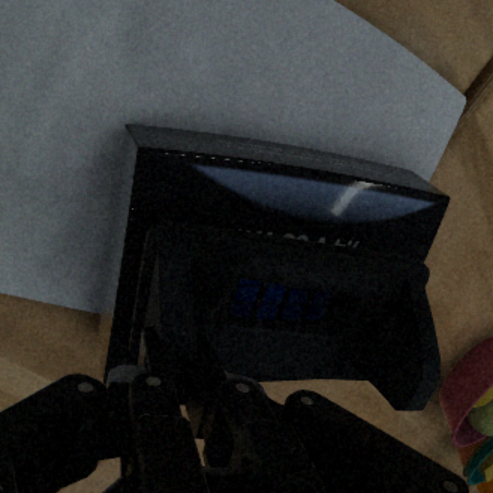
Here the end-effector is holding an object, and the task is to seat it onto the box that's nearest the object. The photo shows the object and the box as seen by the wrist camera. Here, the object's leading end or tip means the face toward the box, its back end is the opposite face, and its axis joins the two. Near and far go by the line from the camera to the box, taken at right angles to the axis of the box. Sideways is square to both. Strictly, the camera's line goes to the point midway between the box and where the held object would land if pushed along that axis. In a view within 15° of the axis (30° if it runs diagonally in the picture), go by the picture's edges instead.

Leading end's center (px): x=285, y=305
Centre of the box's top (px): x=289, y=293
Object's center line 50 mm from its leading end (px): x=321, y=383
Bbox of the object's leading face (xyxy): [124, 216, 428, 370]
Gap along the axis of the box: 18.9 mm
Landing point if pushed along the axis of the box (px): x=269, y=281
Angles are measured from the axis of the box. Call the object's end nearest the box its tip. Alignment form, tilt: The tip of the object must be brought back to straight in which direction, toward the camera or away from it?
The tip must be brought back 6° toward the camera.
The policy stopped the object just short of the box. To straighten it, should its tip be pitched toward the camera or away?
Its tip should be pitched toward the camera.
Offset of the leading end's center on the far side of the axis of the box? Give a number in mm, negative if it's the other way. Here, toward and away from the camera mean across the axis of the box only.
-14.2
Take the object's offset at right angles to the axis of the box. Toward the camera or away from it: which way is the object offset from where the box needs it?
Toward
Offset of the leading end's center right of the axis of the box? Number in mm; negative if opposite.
-5.1
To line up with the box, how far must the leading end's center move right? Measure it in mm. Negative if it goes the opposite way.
5.1
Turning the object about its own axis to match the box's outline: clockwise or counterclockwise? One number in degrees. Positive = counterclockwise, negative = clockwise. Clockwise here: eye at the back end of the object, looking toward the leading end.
0
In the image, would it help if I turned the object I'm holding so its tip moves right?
No
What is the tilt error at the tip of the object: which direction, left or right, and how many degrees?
Right, 4°
